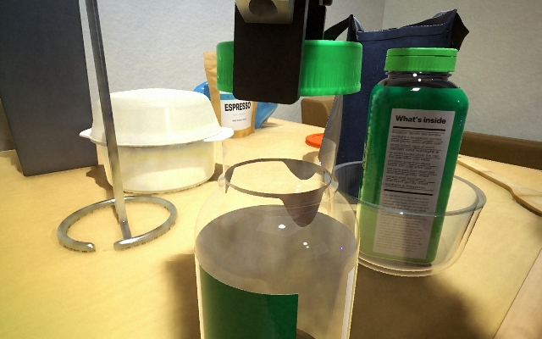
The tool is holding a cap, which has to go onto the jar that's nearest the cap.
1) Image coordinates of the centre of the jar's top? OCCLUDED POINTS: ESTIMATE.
(277, 177)
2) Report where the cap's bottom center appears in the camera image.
(287, 88)
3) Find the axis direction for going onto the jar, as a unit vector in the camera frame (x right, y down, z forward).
[-0.01, 0.95, 0.32]
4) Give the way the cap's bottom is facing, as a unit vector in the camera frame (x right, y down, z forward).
[-0.01, 0.94, 0.34]
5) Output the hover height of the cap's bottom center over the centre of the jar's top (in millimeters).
40.4 mm
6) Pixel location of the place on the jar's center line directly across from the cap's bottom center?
(279, 88)
